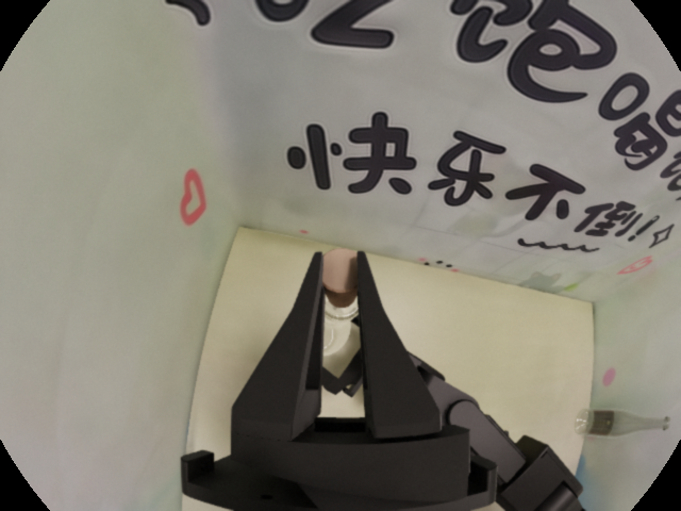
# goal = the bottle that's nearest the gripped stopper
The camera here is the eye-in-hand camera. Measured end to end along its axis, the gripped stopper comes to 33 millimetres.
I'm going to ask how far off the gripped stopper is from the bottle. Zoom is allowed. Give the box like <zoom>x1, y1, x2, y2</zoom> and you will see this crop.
<zoom>290, 230, 400, 340</zoom>
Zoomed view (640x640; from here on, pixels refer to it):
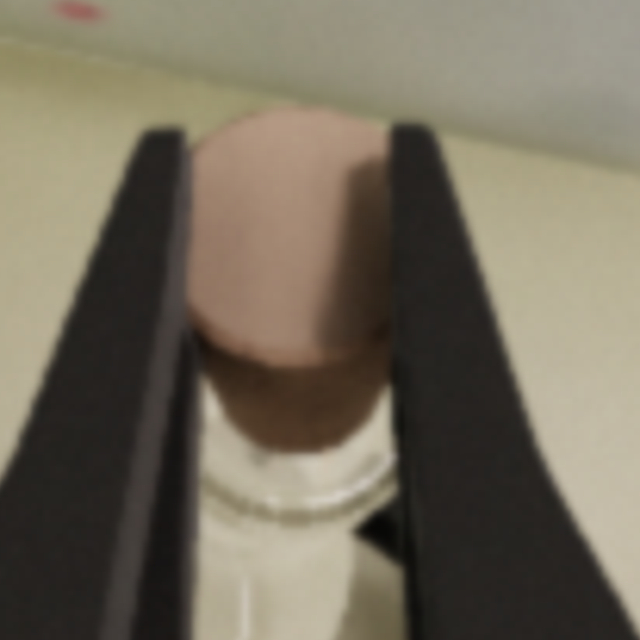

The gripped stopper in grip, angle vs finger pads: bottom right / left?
Left

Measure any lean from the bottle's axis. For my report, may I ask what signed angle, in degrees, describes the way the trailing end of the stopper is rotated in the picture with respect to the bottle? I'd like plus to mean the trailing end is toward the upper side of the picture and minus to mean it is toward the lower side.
+8°

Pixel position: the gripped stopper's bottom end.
[298, 376]

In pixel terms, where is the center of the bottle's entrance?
[296, 385]

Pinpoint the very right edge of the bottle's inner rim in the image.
[405, 388]

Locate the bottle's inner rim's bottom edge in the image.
[296, 495]

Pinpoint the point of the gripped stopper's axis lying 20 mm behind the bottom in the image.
[298, 294]

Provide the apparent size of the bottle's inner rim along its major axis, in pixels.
221

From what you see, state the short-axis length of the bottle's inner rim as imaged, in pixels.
210

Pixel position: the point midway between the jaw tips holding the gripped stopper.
[290, 160]

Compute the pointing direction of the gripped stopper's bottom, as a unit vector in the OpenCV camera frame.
[0.01, 0.49, 0.87]

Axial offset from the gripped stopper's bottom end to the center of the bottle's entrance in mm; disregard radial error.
Unclear when looking along the axis: roughly 0 to 6 mm. A look from the side would help.

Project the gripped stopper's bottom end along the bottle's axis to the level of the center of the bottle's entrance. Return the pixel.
[294, 382]

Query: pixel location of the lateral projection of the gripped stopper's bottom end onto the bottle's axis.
[300, 380]
